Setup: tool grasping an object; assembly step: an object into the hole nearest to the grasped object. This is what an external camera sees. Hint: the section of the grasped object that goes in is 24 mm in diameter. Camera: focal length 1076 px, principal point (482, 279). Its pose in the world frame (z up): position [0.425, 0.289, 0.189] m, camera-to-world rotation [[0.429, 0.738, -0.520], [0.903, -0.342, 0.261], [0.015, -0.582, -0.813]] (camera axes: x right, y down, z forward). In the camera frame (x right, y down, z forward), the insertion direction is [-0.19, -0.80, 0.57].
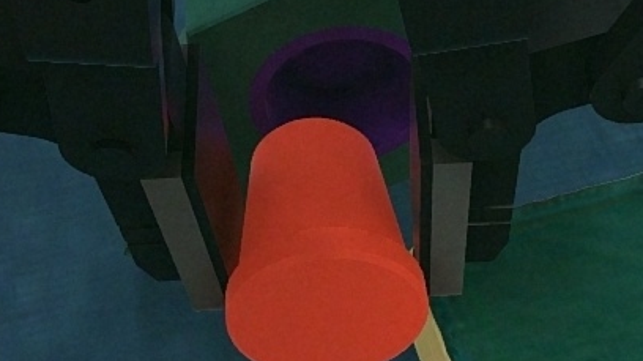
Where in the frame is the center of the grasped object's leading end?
(314, 162)
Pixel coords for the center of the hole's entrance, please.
(344, 99)
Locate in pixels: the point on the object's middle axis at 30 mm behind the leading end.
(327, 300)
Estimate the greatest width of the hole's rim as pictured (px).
158 px
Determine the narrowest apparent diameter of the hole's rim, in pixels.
113 px
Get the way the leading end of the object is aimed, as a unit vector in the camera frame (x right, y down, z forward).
[-0.17, -0.75, 0.64]
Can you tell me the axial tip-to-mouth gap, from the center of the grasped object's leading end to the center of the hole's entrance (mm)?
15.1 mm
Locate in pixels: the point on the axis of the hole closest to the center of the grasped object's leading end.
(355, 163)
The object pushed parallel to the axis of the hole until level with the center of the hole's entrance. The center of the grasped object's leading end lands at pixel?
(305, 97)
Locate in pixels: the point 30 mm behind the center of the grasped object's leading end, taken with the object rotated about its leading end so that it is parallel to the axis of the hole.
(334, 310)
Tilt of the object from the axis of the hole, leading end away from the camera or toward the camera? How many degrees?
Away, 5°
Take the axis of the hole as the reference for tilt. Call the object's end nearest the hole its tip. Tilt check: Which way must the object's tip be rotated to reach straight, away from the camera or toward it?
The tip must be rotated 5° toward the camera.
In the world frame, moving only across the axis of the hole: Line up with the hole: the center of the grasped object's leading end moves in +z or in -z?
-z
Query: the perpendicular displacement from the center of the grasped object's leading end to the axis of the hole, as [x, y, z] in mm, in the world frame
[1.7, 6.5, -1.7]
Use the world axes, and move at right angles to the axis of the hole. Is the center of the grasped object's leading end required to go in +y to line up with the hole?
Yes
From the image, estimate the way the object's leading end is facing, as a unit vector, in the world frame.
[-0.96, 0.27, -0.09]
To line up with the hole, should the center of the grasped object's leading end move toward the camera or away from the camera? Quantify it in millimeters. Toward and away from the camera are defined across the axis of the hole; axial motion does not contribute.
Away, 1.7 mm
